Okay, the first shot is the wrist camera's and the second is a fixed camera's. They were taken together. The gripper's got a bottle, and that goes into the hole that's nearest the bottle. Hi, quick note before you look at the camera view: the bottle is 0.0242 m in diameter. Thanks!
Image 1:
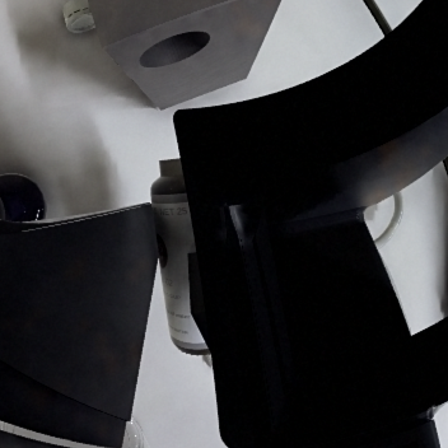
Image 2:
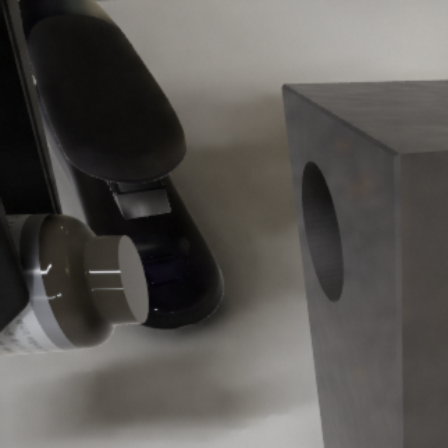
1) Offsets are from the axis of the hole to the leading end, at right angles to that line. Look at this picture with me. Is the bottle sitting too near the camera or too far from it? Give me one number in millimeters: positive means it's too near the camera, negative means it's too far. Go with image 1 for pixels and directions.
-8.2 mm
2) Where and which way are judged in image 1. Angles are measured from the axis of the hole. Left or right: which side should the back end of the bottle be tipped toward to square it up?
Right
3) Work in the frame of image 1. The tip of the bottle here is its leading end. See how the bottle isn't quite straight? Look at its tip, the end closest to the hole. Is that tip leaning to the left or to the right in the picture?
Right
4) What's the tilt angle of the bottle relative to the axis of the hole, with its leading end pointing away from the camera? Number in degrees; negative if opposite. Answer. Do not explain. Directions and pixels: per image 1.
-1
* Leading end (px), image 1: (182, 158)
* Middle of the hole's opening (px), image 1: (175, 50)
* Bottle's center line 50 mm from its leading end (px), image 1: (198, 295)
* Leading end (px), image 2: (134, 280)
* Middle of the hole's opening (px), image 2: (321, 235)
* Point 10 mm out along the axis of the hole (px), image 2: (268, 241)
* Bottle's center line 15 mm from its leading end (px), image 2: (46, 285)
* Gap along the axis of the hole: 33.7 mm
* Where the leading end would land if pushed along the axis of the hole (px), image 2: (310, 256)
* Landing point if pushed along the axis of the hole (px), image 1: (149, 68)
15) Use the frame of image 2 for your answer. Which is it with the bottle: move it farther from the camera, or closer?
Move it closer to the camera, 12.6 mm.
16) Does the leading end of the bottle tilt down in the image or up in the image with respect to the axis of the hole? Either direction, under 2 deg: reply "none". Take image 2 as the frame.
Down
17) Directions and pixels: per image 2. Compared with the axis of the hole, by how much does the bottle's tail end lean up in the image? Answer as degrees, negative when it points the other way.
4
